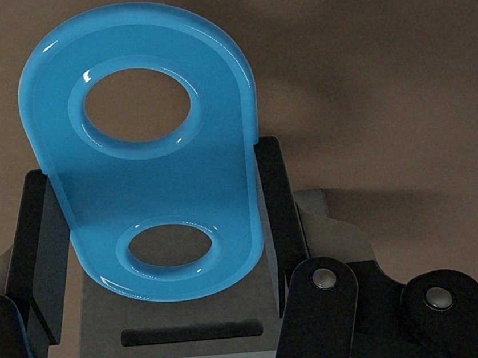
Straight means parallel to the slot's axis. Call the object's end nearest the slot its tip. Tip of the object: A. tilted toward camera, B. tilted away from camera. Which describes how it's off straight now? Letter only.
A
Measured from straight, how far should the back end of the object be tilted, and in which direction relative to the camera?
7.1°, toward the camera
